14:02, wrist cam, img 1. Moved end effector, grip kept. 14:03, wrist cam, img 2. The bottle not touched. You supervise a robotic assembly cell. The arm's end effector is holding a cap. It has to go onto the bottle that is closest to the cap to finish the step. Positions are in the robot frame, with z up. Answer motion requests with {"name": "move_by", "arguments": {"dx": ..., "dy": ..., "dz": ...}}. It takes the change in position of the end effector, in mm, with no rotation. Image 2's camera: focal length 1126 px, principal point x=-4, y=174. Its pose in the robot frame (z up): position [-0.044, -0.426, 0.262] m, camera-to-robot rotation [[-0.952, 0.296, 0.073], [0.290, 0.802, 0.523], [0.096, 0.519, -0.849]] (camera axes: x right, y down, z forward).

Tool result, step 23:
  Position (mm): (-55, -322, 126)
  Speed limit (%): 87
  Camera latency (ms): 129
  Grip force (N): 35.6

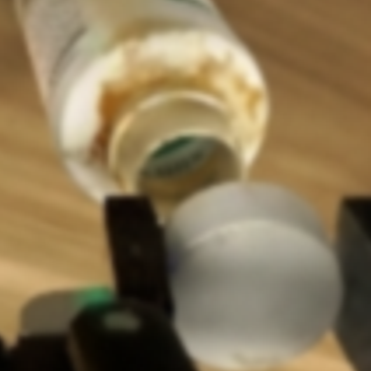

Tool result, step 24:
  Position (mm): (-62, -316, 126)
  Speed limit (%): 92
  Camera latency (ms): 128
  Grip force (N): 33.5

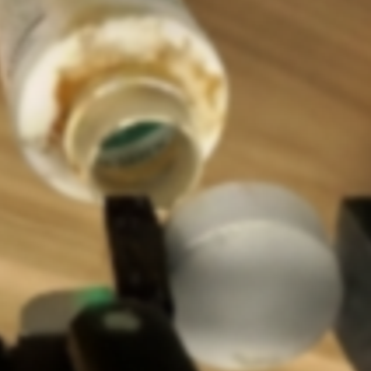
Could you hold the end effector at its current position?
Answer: {"name": "move_by", "arguments": {"dx": 0, "dy": 0, "dz": 0}}

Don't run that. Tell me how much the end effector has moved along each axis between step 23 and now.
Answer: (-7, 6, 0)

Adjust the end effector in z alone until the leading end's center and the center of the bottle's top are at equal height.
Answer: {"name": "move_by", "arguments": {"dx": 0, "dy": 0, "dz": -33}}
